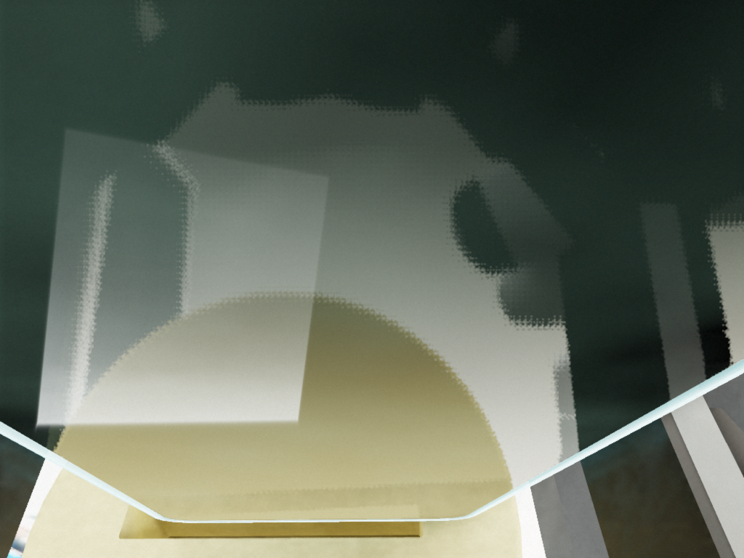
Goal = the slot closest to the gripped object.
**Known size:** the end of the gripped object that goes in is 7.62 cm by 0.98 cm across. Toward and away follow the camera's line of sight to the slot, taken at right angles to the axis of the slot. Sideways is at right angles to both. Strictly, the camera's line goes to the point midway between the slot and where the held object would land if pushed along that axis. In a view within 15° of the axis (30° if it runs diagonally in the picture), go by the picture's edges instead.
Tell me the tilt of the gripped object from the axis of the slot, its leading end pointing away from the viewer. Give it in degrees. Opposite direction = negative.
17
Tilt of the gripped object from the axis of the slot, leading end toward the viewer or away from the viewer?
away
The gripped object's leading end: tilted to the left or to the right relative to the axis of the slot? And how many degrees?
left, 1 degree
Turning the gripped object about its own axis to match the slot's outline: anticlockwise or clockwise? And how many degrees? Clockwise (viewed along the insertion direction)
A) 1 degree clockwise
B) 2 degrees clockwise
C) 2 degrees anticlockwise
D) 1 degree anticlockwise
B
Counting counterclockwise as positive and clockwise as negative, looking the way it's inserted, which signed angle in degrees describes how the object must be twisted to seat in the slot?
-2°
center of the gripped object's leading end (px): (319, 501)
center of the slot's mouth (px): (272, 513)
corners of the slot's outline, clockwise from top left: (133, 492), (421, 489), (423, 537), (117, 538)
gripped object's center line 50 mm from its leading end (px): (323, 457)
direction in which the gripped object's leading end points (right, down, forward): [-0.09, 0.50, 0.86]
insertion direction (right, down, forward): [0.05, 0.71, 0.70]
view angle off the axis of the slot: 26 degrees
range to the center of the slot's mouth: 16.2 cm
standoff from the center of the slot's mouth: 0.0061 m
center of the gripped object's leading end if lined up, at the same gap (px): (267, 503)
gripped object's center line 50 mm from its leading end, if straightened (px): (289, 388)
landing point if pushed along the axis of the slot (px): (322, 511)
